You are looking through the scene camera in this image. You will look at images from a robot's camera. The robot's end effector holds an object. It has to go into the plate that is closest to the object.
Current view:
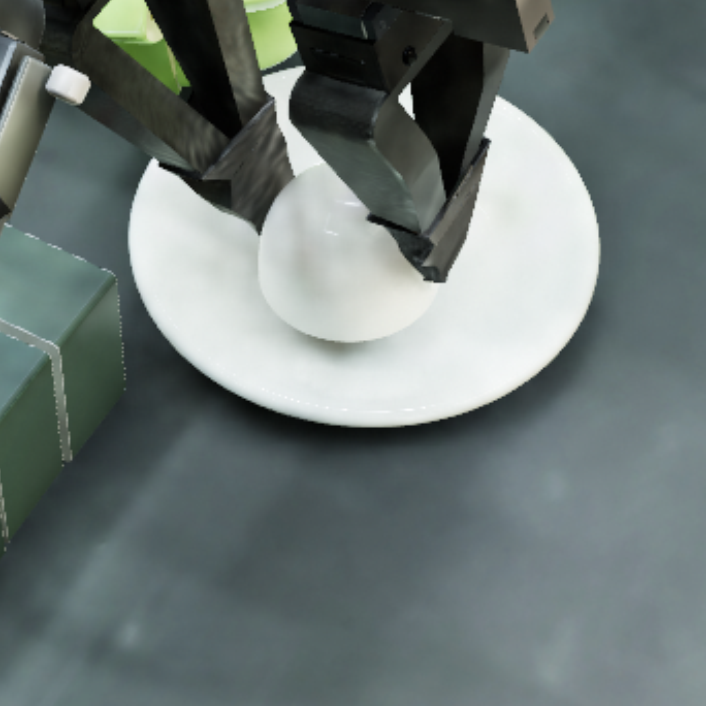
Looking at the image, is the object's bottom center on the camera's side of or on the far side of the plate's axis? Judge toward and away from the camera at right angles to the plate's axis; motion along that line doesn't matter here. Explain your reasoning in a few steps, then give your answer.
Bottom at (349, 274), plate at (367, 232)
Gap along the axis ≈ 1.5 mm
Pushed straight in, it lands at (349, 278)
Its miss has a component of 46.9 px towards the camera
Scale that way ≈ 3.63 px/mm
Offset = 46.9 / 3.63 = 12.9 mm
Answer: camera's side

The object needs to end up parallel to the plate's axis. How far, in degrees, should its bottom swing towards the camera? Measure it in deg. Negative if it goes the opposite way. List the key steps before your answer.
If it were straight, the object would be seen about 40° from end-on
It's seen about 41° from end-on
Its top leans 41 - 40 = 1° away from the camera, so its bottom points towards the camera
Answer: -1

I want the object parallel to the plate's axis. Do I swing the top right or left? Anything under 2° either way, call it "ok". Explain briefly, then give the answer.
Bottom at (349, 274)
20 mm back along its center line: (349, 209)
If it were straight, that would be at (351, 211)
The difference has a component of 2.4 px left
At about 4.92 px/mm, that's 2.4 / 4.92 = 0.5 mm
Its top leans asin(0.5 / 20) = 1° that way, so its bottom points right
Answer: ok

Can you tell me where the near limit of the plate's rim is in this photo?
(363, 400)

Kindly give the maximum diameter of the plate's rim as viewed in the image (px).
417

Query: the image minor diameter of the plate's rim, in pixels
319

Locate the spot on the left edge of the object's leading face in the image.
(259, 272)

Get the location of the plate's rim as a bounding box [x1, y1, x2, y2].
[161, 79, 576, 398]

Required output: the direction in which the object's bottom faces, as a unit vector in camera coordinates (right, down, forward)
[-0.04, 0.60, 0.80]
